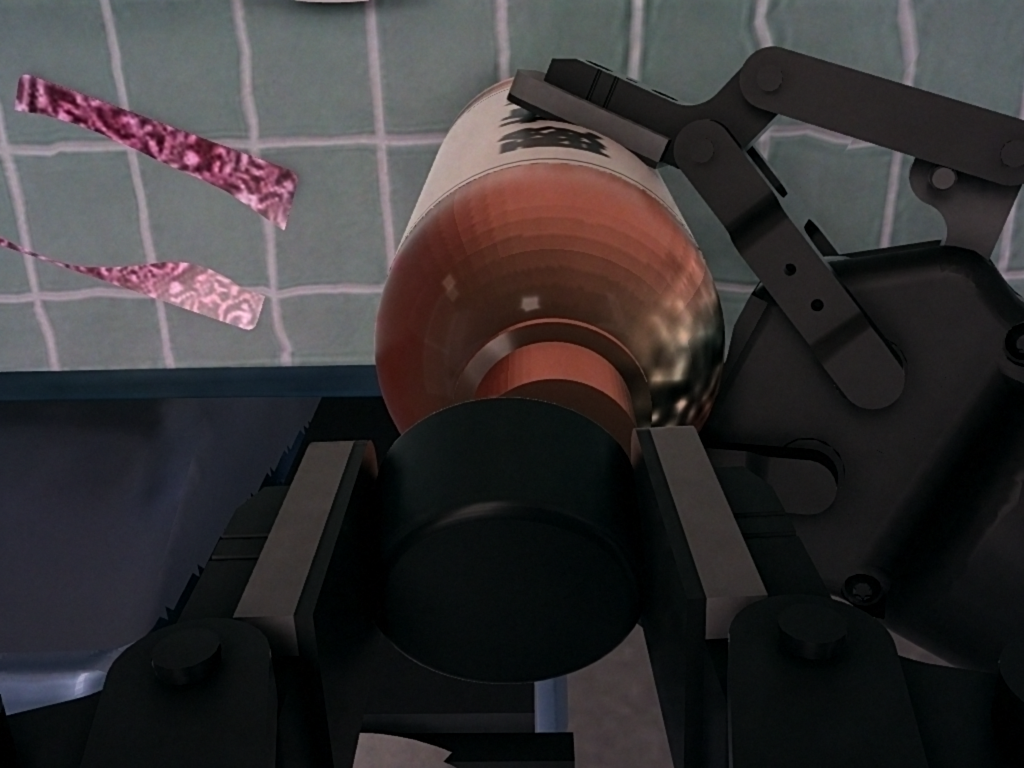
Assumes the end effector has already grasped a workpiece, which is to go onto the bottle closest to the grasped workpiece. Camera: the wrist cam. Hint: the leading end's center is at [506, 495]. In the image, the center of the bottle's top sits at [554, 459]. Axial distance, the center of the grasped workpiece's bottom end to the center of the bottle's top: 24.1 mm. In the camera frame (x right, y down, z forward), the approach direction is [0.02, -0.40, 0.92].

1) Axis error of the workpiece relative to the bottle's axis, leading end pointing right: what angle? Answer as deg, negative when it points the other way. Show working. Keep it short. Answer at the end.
Leading end at [506, 495]
10 mm back along its center line: [506, 559]
If it were straight, that would be at [504, 541]
The difference has a component of 1.9 px right
At about 9.1 px/mm, that's 1.9 / 9.1 = 0.2 mm
Its tail end leans asin(0.2 / 10) = 1° that way, so its leading end points left
=> -1
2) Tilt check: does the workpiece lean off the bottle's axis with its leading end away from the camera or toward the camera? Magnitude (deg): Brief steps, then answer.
Leading end at [506, 495]
10 mm back along its center line: [506, 559]
If it were straight, that would be at [504, 541]
The difference has a component of 20.0 px away from the camera
At about 7.74 px/mm, that's 20.0 / 7.74 = 2.6 mm
Its tail end leans asin(2.6 / 10) = 15° that way, so its leading end points toward the camera
=> toward, 15°
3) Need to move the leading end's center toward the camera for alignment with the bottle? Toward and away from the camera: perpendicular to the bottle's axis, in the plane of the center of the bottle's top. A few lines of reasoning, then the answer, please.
Leading end at [506, 495], bottle at [554, 459]
Gap along the axis ≈ 24.1 mm
Pushed straight on, it lands at [510, 409]
Its miss has a component of 50.5 px toward the camera
Scale that way ≈ 6.36 px/mm
Offset = 50.5 / 6.36 = 7.9 mm
=> no
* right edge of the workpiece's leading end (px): [636, 493]
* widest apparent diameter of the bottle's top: 176 px
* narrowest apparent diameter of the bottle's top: 156 px
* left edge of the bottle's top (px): [465, 459]
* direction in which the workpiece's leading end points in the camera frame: [-0.01, -0.62, 0.78]
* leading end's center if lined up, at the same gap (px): [558, 552]
